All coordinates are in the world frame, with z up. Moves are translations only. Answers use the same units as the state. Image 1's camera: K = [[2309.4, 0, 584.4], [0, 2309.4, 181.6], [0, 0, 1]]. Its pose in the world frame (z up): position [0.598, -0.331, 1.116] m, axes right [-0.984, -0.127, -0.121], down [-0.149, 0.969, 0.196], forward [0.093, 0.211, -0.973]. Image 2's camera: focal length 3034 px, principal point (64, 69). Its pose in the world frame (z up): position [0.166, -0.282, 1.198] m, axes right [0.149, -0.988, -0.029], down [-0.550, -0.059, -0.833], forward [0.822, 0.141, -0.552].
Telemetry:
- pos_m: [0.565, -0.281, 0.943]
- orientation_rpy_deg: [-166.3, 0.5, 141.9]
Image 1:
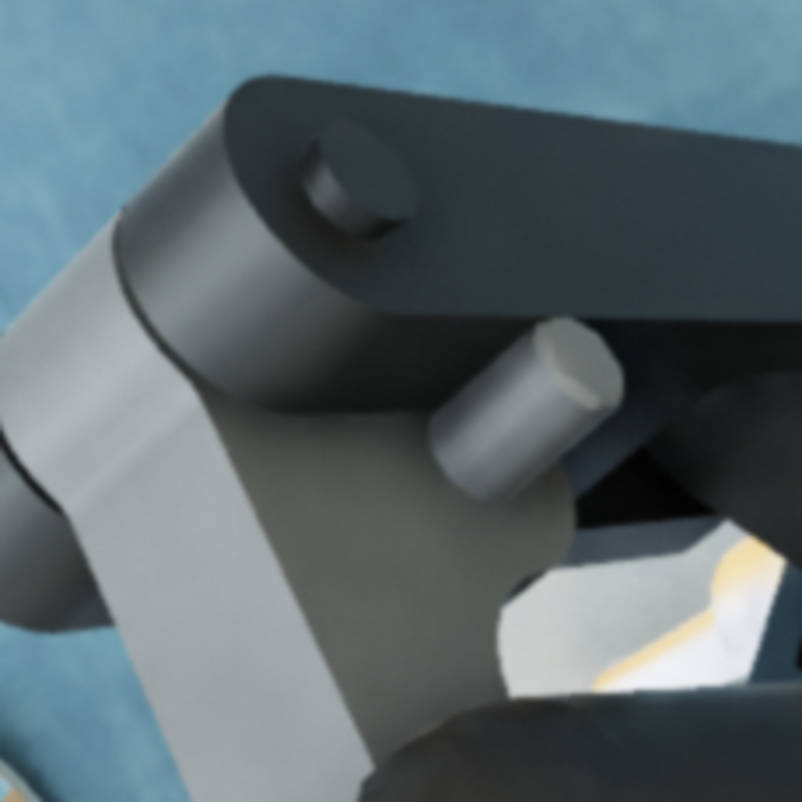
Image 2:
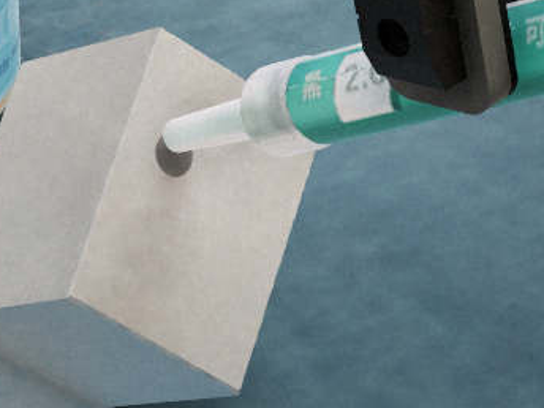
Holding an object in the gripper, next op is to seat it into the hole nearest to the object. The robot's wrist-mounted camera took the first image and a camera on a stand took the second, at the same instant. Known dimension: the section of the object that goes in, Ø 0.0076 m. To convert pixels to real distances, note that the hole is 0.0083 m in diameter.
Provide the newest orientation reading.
[-166.3, 0.5, 141.9]
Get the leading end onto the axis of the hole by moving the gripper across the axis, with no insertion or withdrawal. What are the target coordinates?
[0.563, -0.281, 0.941]
